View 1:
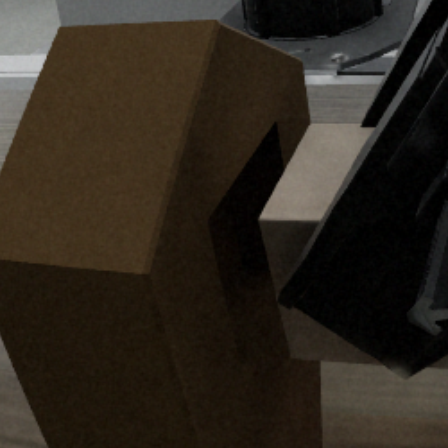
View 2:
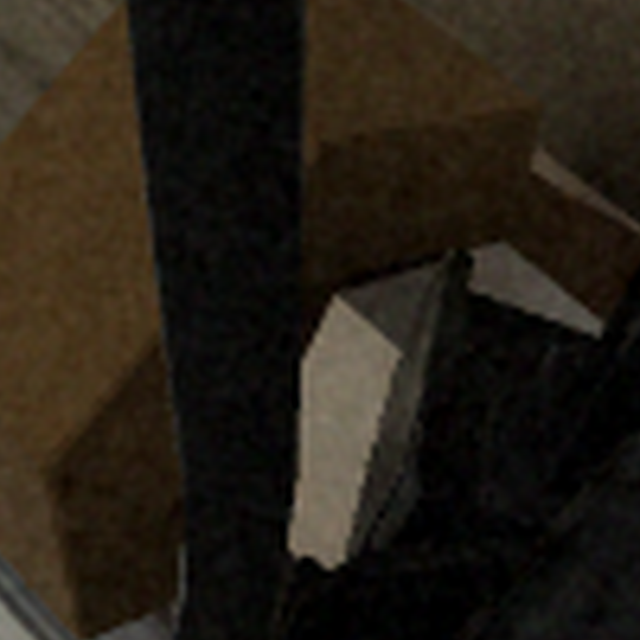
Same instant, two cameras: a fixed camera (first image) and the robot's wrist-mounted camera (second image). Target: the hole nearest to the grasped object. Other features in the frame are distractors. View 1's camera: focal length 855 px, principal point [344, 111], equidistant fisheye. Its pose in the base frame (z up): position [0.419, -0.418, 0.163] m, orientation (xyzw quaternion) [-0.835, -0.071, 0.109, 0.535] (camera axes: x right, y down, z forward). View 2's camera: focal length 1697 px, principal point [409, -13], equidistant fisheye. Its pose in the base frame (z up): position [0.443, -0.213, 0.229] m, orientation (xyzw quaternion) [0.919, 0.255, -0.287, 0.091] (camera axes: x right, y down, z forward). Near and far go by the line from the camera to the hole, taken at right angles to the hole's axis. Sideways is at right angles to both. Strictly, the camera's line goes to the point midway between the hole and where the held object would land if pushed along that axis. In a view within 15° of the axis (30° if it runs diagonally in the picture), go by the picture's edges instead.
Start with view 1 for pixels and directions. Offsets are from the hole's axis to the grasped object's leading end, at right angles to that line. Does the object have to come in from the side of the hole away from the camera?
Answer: Yes
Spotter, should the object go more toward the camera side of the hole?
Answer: Yes
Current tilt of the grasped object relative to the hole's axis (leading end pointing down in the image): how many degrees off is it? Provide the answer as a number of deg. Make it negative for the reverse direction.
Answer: 0
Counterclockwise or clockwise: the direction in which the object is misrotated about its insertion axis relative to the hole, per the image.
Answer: counterclockwise
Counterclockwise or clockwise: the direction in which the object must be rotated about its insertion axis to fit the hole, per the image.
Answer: clockwise
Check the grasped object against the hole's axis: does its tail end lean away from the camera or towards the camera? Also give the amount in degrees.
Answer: towards, 1°
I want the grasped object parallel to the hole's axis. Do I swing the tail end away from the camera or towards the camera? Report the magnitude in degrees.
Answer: away, 1°
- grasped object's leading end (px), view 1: [300, 239]
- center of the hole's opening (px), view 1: [261, 251]
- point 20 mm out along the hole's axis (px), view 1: [381, 257]
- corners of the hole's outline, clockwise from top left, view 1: [276, 120], [300, 273], [246, 388], [207, 220]
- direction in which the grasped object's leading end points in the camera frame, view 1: [-0.96, 0.01, 0.27]
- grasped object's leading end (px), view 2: [372, 367]
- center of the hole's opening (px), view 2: [313, 382]
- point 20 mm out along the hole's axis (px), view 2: [444, 500]
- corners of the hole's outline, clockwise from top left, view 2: [274, 294], [456, 245], [344, 453], [162, 523]
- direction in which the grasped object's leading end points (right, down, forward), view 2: [-0.69, -0.53, 0.49]
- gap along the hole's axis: 5 mm
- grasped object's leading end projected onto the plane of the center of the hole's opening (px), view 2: [340, 340]
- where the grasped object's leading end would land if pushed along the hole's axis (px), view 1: [272, 237]
